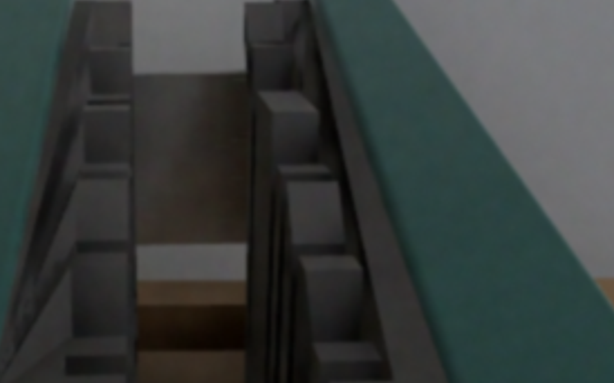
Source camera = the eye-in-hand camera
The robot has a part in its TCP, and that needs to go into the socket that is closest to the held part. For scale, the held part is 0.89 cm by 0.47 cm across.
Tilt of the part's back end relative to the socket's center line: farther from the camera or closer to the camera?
Closer
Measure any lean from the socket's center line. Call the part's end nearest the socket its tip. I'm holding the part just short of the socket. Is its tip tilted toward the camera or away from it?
Away from the camera.
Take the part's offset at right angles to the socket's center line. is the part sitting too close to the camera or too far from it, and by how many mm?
too far from the camera, 2.3 mm
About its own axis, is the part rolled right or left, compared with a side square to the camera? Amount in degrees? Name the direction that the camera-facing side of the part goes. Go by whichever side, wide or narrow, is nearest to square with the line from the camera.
2 degrees right
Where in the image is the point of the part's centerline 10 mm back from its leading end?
(184, 100)
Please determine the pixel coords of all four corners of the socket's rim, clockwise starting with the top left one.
(114, 305), (251, 304), (257, 350), (112, 351)
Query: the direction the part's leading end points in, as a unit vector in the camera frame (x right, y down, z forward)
[0.00, 0.79, 0.61]
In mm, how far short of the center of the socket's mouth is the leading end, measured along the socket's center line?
7.1 mm
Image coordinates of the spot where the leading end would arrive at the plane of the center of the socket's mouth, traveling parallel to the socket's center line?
(182, 309)
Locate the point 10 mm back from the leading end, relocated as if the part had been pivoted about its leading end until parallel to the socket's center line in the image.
(185, 88)
